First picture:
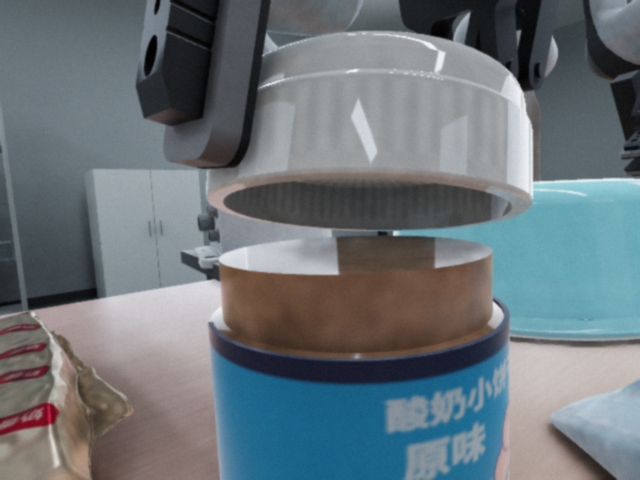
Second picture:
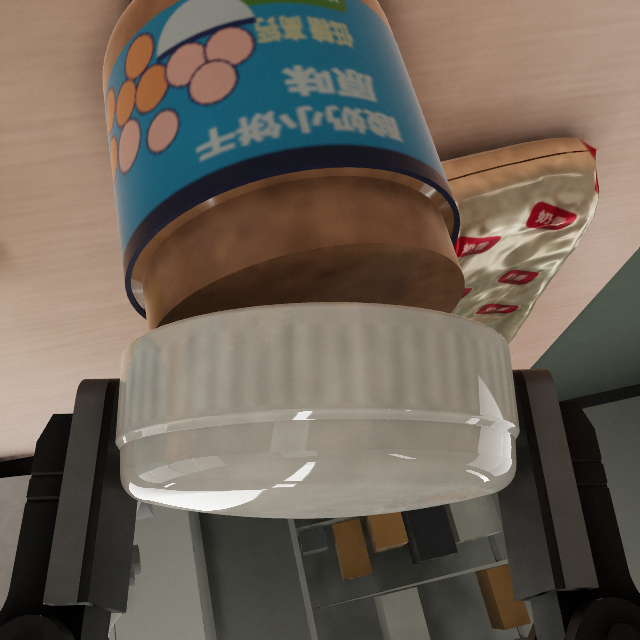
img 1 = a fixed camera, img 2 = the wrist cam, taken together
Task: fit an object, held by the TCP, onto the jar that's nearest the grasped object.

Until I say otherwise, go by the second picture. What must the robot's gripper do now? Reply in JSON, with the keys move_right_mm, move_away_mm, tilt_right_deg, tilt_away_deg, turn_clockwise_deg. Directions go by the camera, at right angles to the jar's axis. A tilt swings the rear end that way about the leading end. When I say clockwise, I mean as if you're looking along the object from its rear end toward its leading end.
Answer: {"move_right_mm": 0.7, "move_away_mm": 2.9, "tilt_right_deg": 12, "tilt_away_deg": -5, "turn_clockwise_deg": 0}
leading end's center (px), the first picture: (361, 213)
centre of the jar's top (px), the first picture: (351, 248)
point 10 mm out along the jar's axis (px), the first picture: (350, 206)
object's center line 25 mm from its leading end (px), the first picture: (364, 110)
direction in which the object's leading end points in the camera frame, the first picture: [-0.04, 0.99, -0.09]
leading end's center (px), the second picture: (316, 364)
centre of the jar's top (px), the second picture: (311, 328)
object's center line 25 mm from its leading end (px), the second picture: (319, 502)
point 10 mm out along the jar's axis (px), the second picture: (322, 375)
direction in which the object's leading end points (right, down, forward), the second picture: [-0.03, -0.95, 0.31]
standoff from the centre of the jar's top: 8.5 mm
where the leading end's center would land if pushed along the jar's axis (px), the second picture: (306, 324)
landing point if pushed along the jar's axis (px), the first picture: (362, 249)

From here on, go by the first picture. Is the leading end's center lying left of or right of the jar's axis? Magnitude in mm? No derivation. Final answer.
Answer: right, 2.6 mm
